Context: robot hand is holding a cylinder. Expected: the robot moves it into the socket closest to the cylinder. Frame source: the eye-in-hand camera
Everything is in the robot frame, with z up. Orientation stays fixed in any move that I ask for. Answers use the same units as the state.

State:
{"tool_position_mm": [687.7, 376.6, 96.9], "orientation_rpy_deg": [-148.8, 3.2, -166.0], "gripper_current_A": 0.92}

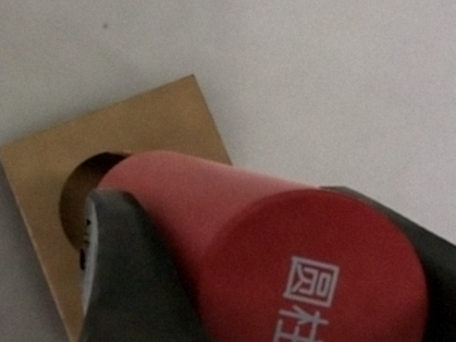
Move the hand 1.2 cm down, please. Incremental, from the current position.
[0.0, 0.0, -12.0]
